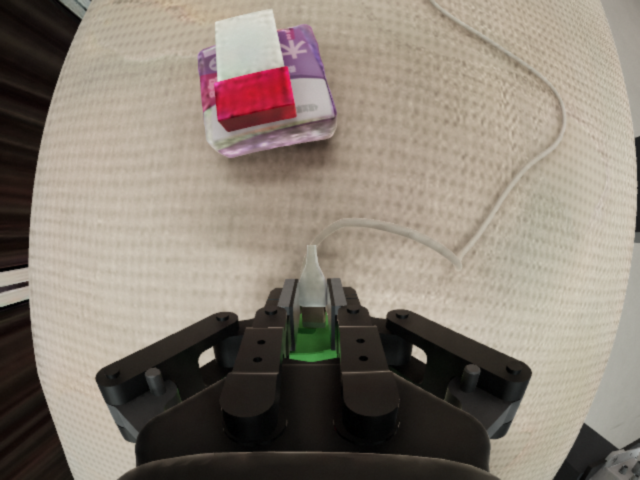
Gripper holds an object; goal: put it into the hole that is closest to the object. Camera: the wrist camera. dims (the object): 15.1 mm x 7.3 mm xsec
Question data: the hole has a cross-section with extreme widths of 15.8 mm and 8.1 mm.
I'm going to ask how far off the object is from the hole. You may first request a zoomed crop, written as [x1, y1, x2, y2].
[240, 210, 390, 360]
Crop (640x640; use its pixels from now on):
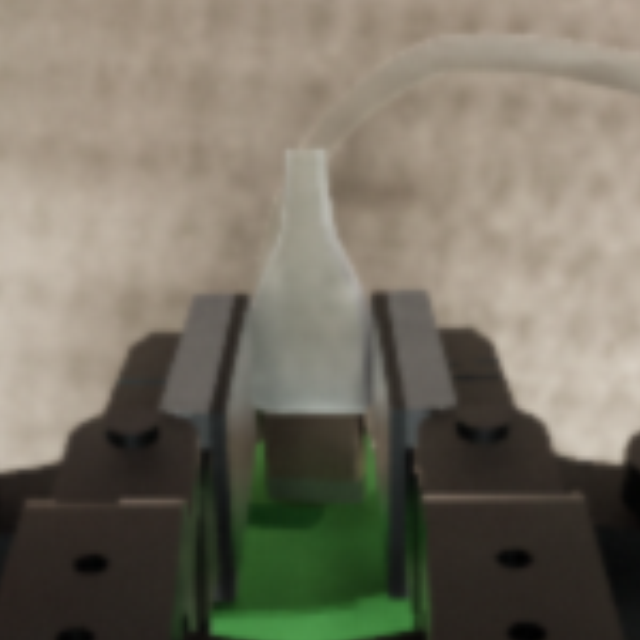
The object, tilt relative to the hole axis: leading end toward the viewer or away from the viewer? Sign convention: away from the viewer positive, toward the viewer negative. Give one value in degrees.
-2
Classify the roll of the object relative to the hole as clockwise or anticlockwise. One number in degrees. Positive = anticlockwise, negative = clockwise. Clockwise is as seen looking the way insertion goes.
-1
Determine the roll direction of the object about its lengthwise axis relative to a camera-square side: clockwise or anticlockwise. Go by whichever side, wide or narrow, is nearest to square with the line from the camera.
Clockwise
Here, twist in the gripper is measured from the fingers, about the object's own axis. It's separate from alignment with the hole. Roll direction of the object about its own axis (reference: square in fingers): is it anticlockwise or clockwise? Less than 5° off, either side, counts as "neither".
Clockwise
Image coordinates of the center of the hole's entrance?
(259, 515)
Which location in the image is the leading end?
(316, 498)
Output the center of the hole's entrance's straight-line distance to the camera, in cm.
16.6 cm
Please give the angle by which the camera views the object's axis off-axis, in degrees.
72
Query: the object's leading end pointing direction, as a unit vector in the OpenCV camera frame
[0.03, 1.00, 0.03]
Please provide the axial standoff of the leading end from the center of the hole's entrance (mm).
2
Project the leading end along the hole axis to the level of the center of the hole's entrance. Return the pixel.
(317, 514)
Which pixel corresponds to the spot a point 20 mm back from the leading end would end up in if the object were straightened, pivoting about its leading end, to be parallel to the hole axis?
(311, 345)
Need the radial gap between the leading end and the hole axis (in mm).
7
